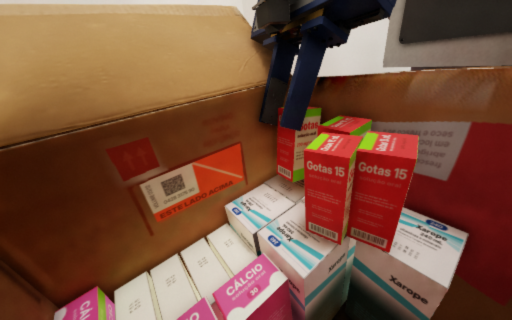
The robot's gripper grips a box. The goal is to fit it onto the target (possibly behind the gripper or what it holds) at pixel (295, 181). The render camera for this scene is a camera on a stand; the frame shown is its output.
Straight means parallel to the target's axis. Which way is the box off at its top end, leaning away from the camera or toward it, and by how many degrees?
Away from the camera, 9.1°
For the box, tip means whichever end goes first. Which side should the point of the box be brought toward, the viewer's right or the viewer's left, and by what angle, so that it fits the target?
The viewer's right, 6.0°
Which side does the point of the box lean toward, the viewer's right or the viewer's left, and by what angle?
The viewer's left, 6.0°
